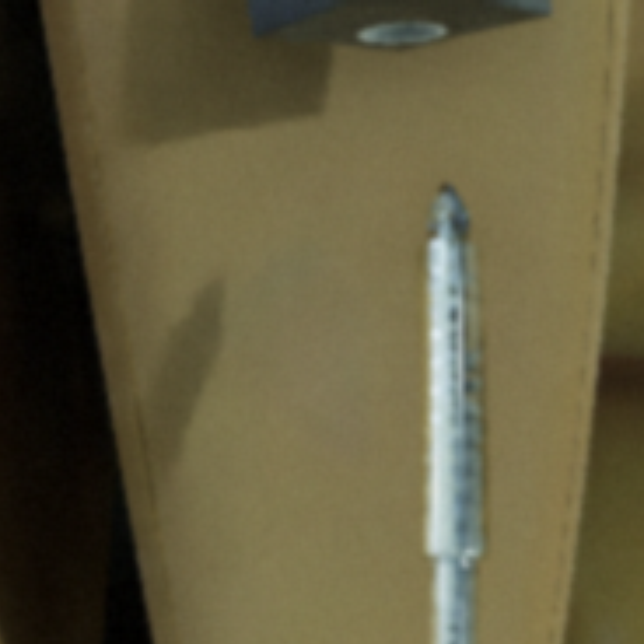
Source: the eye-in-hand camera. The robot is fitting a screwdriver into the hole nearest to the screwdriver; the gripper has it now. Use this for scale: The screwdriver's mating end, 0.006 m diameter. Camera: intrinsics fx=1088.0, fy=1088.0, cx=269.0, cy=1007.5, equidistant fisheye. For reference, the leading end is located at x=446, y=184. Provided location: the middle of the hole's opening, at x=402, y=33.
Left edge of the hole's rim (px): x=365, y=35
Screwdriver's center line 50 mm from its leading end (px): x=454, y=504
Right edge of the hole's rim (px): x=439, y=31
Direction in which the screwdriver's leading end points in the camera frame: [-0.01, -0.96, -0.29]
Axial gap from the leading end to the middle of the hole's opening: 26.4 mm
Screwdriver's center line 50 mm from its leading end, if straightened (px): x=470, y=503
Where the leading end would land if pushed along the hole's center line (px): x=427, y=19
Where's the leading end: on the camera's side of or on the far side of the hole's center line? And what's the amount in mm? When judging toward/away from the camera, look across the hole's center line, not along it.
Can't tell exactly from this view: somewhere between 10.0 mm to the camera's side and 1.0 mm to the far side. I'd look again from closer, or from another side.
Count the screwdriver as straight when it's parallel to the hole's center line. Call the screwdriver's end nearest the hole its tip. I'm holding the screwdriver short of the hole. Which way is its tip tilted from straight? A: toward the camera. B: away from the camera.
B
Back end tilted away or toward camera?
toward
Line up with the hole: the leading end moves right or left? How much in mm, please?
Left, 3.8 mm
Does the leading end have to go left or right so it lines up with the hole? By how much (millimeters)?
Left, 3.8 mm
